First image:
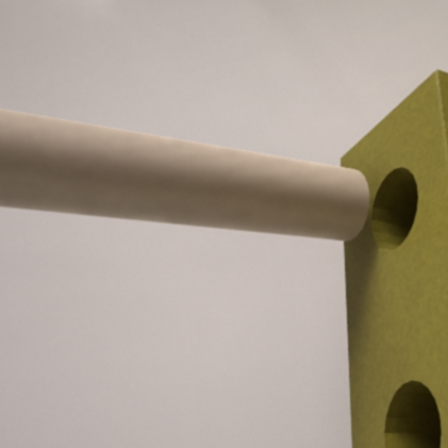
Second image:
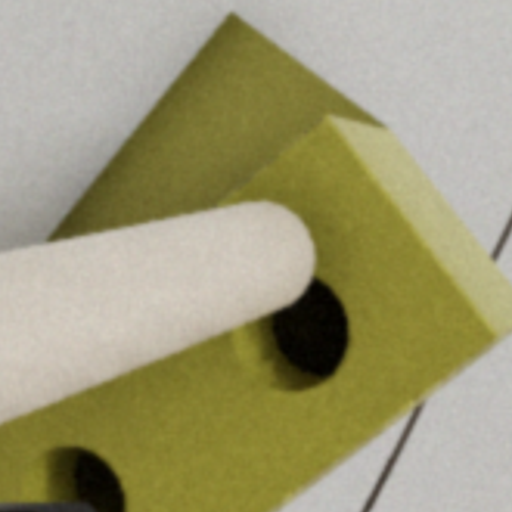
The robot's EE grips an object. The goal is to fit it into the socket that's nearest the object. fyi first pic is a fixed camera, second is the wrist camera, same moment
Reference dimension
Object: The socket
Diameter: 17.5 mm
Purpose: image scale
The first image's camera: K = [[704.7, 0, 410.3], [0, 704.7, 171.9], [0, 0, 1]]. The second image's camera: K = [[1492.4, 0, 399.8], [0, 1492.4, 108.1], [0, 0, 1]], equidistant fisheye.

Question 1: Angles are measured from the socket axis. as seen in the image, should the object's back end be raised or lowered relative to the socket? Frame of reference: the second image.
it should be raised.
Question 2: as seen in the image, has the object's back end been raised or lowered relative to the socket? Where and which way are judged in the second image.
it's been lowered.
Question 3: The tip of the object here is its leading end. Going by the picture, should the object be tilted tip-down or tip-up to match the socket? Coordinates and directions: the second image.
tip-down
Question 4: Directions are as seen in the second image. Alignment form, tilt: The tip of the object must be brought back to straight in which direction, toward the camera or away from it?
The tip must be brought back 4° away from the camera.
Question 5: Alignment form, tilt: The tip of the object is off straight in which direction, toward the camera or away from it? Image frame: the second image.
The tip is off straight by 4° toward the camera.
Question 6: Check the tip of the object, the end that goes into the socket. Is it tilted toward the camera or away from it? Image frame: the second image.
Toward the camera
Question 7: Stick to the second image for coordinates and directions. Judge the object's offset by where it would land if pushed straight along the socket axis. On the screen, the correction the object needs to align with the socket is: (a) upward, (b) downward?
(b) downward
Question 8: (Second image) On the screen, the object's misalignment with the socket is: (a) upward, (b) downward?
(a) upward
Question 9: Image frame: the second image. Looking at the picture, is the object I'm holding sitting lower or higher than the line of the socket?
higher
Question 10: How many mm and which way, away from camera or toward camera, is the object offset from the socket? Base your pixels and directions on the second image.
0.6 mm away from the camera.
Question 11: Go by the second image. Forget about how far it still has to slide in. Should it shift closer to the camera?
Yes
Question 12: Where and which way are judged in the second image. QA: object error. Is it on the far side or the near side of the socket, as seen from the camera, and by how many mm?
Far side, 0.6 mm
